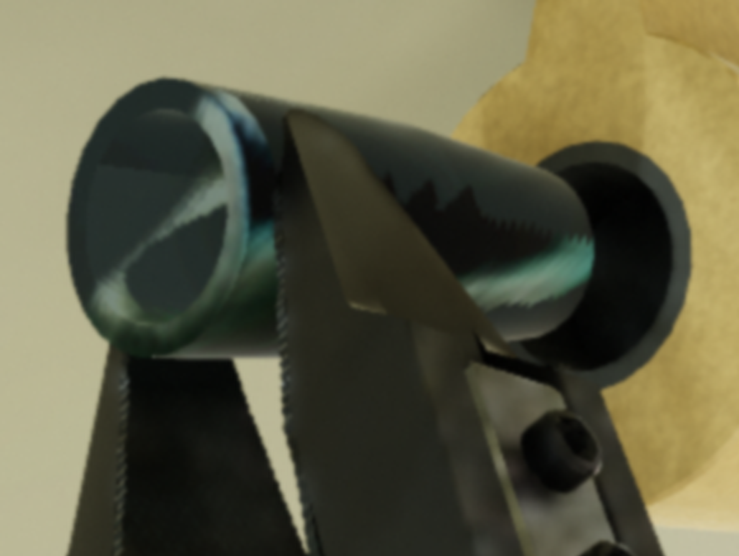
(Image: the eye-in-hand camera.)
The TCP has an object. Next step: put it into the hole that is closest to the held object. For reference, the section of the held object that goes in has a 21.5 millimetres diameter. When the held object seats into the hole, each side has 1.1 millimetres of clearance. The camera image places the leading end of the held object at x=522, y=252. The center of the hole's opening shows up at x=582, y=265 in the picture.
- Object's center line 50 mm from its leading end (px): x=171, y=218
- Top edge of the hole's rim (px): x=610, y=163
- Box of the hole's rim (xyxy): [499, 161, 672, 372]
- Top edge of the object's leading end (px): x=540, y=167
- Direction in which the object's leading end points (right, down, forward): [0.63, 0.12, 0.77]
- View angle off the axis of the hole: 37°
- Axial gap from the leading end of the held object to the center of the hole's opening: 8 mm
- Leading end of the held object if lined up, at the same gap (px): x=540, y=253
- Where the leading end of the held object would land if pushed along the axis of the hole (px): x=564, y=264
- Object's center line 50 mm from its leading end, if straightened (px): x=171, y=152
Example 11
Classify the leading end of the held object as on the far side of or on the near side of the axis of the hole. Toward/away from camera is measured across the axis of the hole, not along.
Far side
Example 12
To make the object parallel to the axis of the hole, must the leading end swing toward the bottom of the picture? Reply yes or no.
Yes
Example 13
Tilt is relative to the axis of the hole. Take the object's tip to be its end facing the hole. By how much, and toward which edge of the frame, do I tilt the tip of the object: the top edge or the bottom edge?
6° toward the bottom edge
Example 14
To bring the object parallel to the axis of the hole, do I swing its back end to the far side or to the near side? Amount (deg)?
Far side, 2°
